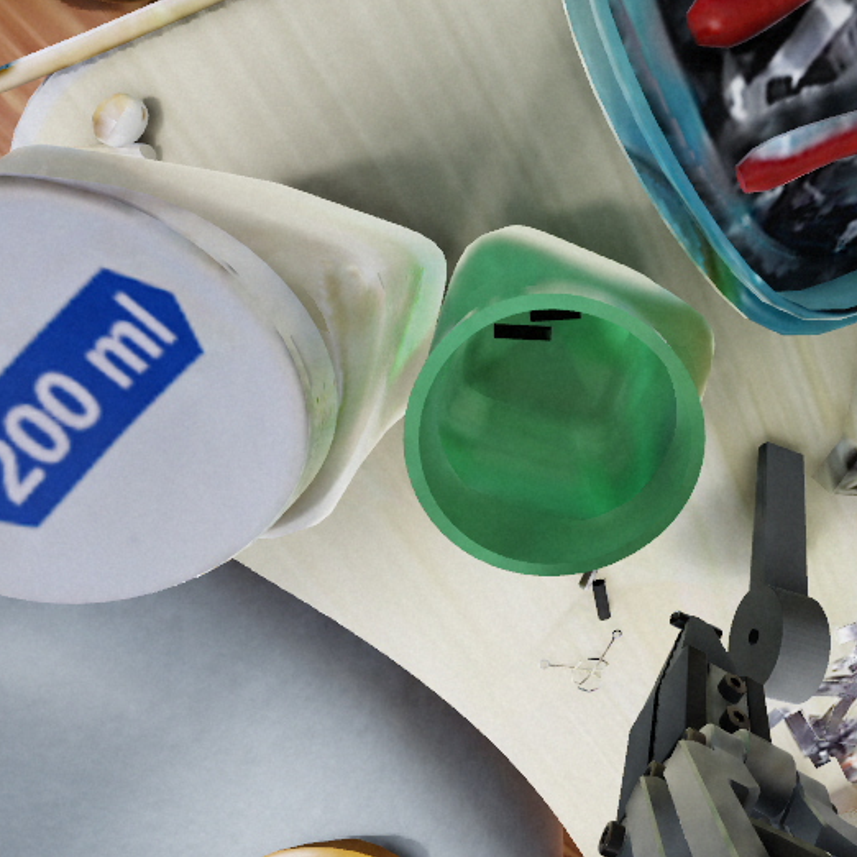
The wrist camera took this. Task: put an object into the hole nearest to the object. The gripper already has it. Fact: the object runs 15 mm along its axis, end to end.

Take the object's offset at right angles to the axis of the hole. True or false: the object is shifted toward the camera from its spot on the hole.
True

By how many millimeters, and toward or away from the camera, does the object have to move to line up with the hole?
8 mm away from the camera.

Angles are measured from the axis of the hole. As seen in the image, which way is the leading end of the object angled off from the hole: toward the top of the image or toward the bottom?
bottom

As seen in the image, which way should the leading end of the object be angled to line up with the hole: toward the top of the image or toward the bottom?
top

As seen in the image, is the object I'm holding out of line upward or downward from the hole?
downward

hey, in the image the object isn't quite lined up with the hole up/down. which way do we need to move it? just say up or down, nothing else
up

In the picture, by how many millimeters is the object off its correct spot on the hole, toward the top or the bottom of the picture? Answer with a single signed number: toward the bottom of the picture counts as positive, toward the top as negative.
+2 mm
